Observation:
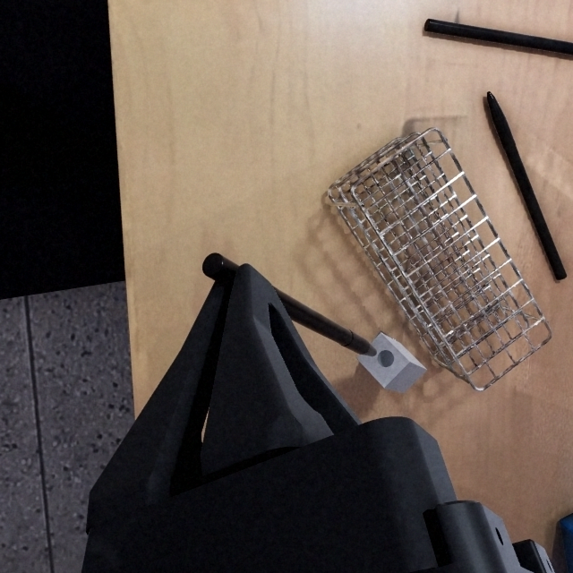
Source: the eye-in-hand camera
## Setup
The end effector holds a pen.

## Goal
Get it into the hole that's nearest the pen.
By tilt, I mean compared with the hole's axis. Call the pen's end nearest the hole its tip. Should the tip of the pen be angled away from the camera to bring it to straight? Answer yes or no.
yes
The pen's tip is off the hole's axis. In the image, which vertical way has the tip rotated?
Down
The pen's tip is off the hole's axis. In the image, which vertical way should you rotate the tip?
Up
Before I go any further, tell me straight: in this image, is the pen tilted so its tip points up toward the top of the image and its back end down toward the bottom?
No
